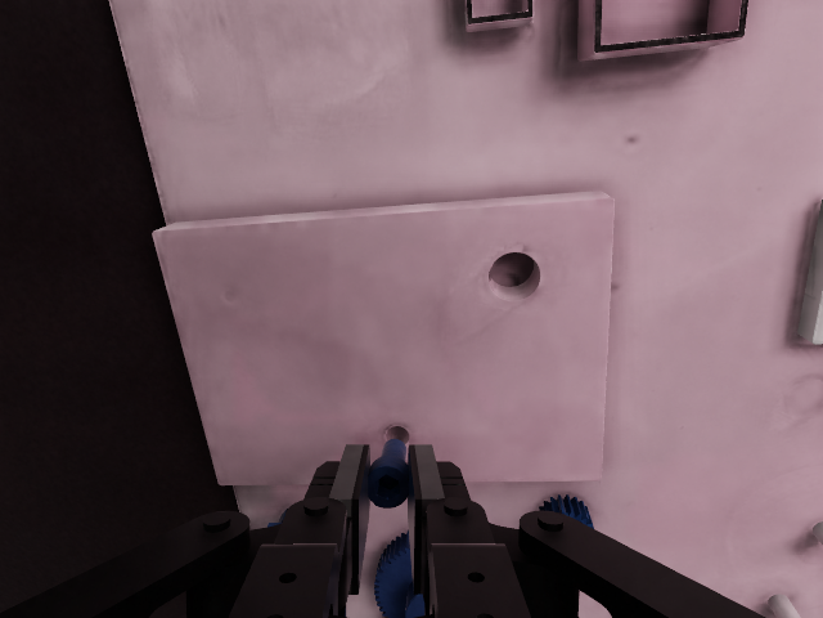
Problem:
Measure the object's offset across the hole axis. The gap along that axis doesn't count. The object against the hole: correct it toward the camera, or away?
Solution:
away

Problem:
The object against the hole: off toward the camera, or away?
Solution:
toward the camera

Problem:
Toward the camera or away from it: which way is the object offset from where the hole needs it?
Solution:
Toward

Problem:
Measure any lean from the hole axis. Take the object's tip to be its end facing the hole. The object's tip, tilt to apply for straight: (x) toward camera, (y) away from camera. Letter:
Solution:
x

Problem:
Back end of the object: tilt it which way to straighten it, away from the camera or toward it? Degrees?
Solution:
Away from the camera, 14°

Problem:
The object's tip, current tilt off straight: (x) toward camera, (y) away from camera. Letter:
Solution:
y
